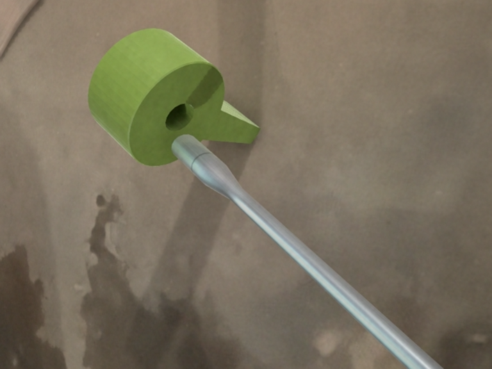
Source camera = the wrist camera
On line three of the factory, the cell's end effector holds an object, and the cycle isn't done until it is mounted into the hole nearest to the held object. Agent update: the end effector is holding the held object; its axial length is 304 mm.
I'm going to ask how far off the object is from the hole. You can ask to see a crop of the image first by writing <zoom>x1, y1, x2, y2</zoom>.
<zoom>80, 60, 260, 240</zoom>
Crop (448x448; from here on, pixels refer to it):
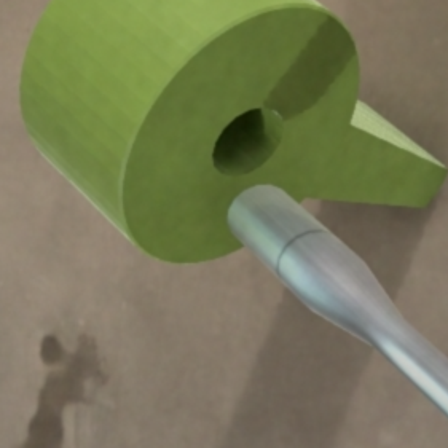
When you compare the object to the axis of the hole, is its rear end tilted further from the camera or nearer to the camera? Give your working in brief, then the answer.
If it were straight, the object would be seen about 57° from end-on
It's seen about 41° from end-on
Its rear end leans 57 - 41 = 16° nearer to the camera, so its leading end points further from the camera
So: nearer
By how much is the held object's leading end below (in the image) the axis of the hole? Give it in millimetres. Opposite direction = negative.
+9.6
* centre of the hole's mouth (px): x=248, y=142
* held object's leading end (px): x=259, y=213
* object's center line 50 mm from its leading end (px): x=398, y=338
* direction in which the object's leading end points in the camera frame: [-0.58, -0.50, 0.65]
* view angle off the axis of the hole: 55°
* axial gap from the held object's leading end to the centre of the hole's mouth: 13.6 mm
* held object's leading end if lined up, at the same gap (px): x=290, y=178
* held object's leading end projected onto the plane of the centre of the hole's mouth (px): x=218, y=176
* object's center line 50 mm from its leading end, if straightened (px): x=428, y=364
